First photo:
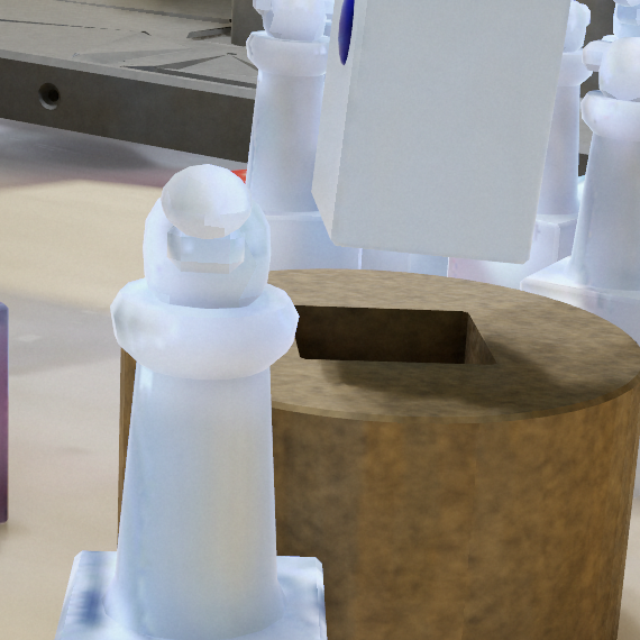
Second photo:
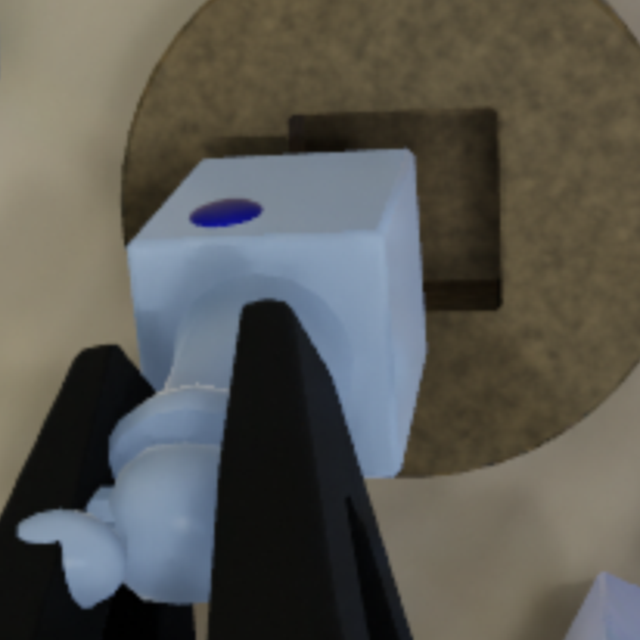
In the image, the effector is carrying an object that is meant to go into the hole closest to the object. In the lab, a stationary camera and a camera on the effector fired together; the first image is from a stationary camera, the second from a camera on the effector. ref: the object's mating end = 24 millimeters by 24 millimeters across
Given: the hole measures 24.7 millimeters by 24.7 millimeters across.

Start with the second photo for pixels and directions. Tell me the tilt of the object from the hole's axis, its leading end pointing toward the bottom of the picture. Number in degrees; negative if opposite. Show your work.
Leading end at (312, 256)
50 mm back along its center line: (227, 433)
If it were straight, that would be at (241, 396)
The difference has a component of 38.3 px toward the bottom of the picture
At about 11.47 px/mm, that's 38.3 / 11.47 = 3.3 mm
Its tail end leans asin(3.3 / 50) = 4° that way, so its leading end points toward the top of the picture
Answer: -4

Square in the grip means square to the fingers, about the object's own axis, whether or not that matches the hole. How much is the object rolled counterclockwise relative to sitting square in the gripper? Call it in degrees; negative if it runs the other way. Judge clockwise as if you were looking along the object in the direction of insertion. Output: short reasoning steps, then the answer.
Across its leading end, its midline runs from (208, 260) to (421, 252)
Square in the fingers, that would run from (211, 274) to (418, 237)
So it's rolled about 8° clockwise
Answer: -8

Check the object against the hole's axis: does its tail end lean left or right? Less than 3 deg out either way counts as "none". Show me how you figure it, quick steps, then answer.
Leading end at (312, 256)
50 mm back along its center line: (227, 433)
If it were straight, that would be at (241, 396)
The difference has a component of 14.3 px left
At about 11.98 px/mm, that's 14.3 / 11.98 = 1.2 mm
Its tail end leans asin(1.2 / 50) = 1° that way, so its leading end points right
Answer: none

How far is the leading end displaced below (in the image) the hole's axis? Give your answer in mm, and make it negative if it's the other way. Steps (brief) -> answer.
Leading end at (312, 256), hole at (394, 212)
Gap along the axis ≈ 15.8 mm
Pushed straight in, it lands at (328, 226)
Its miss has a component of 16.7 px toward the bottom of the picture
Scale that way ≈ 8.09 px/mm
Offset = 16.7 / 8.09 = 2.1 mm
Answer: +2.1

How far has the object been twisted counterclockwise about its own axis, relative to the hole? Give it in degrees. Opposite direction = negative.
+1

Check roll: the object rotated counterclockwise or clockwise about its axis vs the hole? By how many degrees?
Counterclockwise, 1 deg
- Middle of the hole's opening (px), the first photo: (388, 333)
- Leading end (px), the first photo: (416, 230)
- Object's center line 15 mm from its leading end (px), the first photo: (433, 110)
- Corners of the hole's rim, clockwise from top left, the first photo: (287, 304), (467, 311), (497, 364), (300, 359)
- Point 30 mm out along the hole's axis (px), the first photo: (403, 104)
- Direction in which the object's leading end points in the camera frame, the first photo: [-0.16, 0.93, 0.33]
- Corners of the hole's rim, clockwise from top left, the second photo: (287, 114), (497, 106), (502, 311), (297, 313)
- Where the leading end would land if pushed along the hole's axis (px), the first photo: (407, 352)
